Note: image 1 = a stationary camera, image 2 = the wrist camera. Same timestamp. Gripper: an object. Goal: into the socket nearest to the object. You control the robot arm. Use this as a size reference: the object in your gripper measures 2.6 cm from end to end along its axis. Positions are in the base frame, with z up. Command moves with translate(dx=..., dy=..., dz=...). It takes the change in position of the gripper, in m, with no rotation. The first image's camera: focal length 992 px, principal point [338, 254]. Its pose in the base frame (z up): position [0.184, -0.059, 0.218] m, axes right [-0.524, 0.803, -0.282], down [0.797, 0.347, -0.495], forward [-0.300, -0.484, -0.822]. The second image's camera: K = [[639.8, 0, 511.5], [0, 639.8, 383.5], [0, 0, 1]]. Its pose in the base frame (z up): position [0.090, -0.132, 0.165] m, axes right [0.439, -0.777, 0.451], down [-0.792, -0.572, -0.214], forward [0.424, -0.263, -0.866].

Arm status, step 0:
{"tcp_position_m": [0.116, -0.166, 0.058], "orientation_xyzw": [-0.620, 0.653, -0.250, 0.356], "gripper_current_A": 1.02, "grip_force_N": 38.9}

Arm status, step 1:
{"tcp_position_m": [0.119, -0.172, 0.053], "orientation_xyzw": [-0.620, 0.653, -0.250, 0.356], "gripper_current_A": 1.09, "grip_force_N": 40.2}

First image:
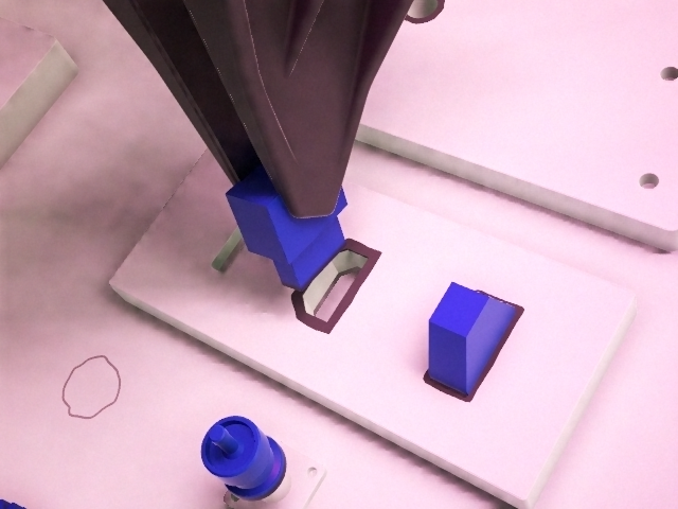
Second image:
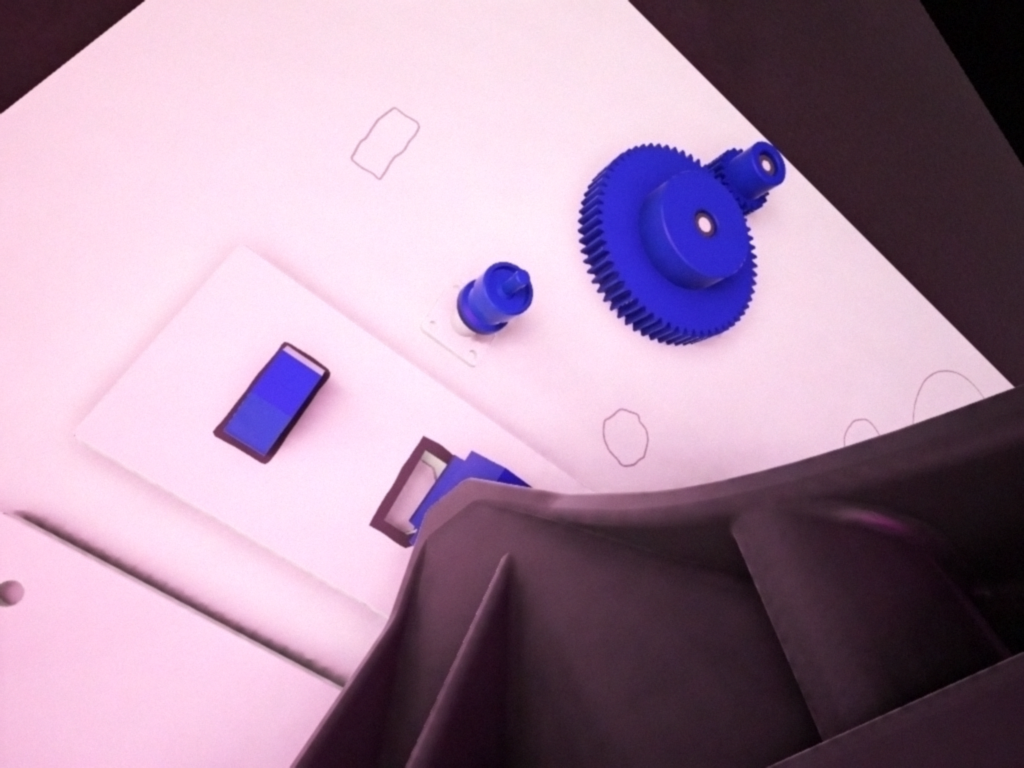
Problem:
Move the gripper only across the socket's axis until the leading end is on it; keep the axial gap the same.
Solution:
translate(dx=0.000, dy=0.002, dz=0.000)
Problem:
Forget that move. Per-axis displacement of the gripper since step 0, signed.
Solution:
[0.003, -0.006, -0.005]
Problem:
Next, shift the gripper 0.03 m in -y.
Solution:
translate(dx=0.000, dy=-0.030, dz=0.000)
